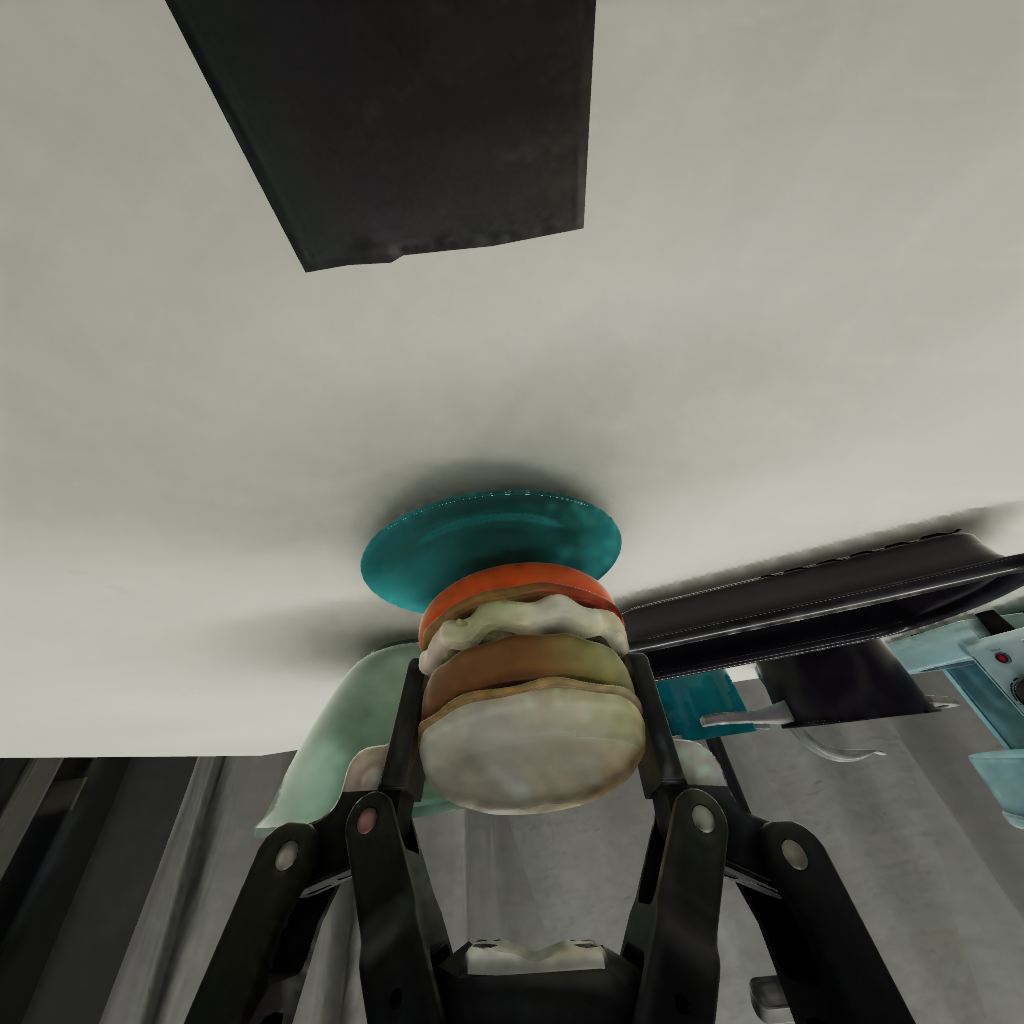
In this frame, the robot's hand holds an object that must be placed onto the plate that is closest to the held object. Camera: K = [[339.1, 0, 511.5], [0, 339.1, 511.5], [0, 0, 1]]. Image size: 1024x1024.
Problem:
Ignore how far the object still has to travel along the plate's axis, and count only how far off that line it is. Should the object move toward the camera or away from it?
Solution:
toward
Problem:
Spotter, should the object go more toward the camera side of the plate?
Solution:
Yes
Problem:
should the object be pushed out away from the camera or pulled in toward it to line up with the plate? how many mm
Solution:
pulled in toward the camera, 12.6 mm
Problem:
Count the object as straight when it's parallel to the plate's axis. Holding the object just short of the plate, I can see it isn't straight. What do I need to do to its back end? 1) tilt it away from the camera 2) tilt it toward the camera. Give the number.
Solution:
1
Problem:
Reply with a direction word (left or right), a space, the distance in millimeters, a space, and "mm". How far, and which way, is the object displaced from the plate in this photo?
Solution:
right 6.5 mm
